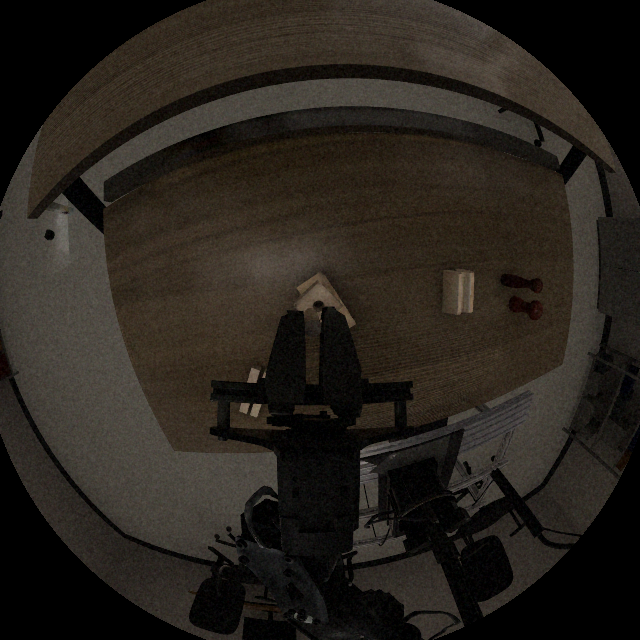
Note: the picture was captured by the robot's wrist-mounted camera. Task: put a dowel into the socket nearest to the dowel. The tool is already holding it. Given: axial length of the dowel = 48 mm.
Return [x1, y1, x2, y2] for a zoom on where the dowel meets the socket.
[280, 260, 380, 360]
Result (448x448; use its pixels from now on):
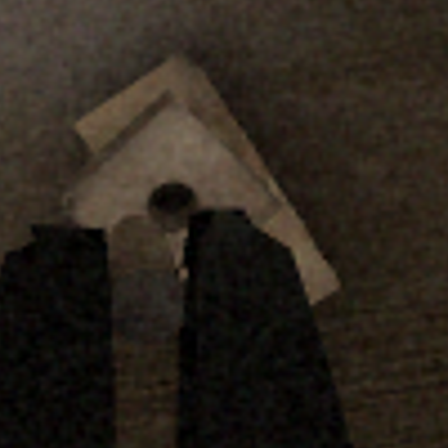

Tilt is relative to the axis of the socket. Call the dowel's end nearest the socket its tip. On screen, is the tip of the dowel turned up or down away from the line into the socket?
down

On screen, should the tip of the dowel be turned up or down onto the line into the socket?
up

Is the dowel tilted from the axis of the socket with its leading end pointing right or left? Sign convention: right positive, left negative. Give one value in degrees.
-1

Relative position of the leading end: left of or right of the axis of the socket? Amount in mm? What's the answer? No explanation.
Left, 7 mm

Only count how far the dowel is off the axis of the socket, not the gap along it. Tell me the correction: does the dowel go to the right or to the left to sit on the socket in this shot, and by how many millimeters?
To the right, 7 millimeters

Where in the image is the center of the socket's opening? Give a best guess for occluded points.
[173, 207]

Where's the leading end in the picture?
[137, 243]

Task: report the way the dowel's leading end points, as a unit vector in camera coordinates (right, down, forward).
[-0.06, -0.17, 0.98]

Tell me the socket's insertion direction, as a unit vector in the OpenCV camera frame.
[-0.05, -0.25, 0.97]

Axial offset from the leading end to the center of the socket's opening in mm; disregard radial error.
Unclear when looking along the axis: probably 12 to 32 mm. A side view would settle it.

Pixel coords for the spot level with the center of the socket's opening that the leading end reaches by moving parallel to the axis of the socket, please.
[135, 207]

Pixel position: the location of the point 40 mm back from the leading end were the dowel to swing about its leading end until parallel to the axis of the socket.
[140, 316]

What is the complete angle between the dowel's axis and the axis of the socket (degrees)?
4°
